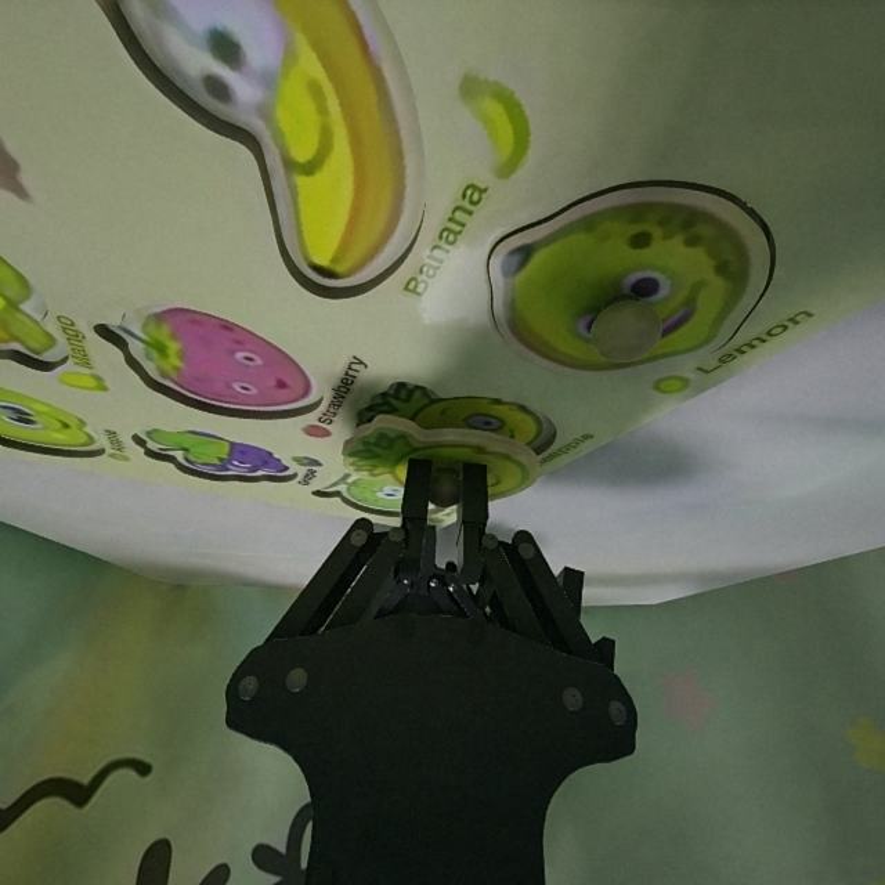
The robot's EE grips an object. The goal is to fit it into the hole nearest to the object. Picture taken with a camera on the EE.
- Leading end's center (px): [441, 459]
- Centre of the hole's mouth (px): [456, 433]
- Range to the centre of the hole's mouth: 14.4 cm
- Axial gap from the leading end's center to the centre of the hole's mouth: 7.2 mm
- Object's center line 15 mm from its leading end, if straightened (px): [438, 503]
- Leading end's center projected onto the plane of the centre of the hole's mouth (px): [442, 440]

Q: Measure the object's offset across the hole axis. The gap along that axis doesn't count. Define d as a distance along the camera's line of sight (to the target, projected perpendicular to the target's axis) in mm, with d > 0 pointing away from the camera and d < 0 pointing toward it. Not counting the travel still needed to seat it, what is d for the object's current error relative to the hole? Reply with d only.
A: 5.3

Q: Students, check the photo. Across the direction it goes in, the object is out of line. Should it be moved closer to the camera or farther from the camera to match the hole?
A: Closer

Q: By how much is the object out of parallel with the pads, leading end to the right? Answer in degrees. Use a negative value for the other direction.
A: 0

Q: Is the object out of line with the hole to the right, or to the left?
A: left

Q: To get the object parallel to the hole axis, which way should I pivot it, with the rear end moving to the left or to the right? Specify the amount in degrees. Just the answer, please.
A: Right, 1°

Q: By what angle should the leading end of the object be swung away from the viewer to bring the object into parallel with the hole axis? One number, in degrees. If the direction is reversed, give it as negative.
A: -1
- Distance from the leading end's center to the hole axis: 7.0 mm
